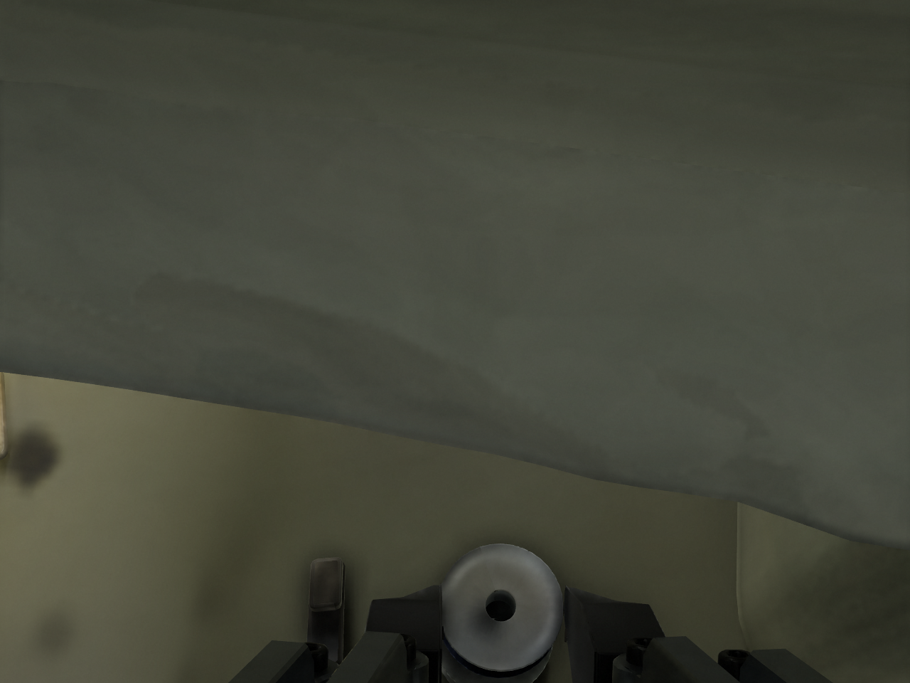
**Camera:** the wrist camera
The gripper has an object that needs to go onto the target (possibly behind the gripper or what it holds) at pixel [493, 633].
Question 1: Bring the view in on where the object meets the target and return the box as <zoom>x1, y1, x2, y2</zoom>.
<zoom>380, 423, 640, 683</zoom>
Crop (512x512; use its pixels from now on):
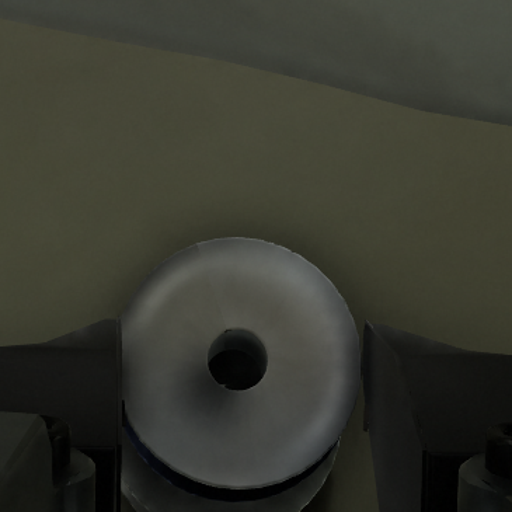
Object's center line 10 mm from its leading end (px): [237, 360]
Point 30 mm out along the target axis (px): [244, 368]
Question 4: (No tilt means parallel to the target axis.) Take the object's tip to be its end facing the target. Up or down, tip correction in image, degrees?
Up 2°
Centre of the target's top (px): [223, 413]
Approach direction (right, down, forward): [-0.03, 0.39, 0.92]
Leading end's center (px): [232, 379]
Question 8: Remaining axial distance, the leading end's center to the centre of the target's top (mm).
Unclear from nearly end-on: about 0 to 14 mm. A look from the side would settle it.
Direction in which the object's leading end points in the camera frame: [-0.01, 0.42, 0.91]
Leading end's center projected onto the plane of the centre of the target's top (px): [231, 382]
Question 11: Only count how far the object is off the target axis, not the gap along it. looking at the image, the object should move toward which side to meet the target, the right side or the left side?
the left side
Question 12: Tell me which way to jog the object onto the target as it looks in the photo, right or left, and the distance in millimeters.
Left, 0.9 millimeters
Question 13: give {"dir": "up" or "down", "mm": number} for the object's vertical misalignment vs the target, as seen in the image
{"dir": "up", "mm": 3.3}
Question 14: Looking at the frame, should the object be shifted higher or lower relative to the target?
Lower
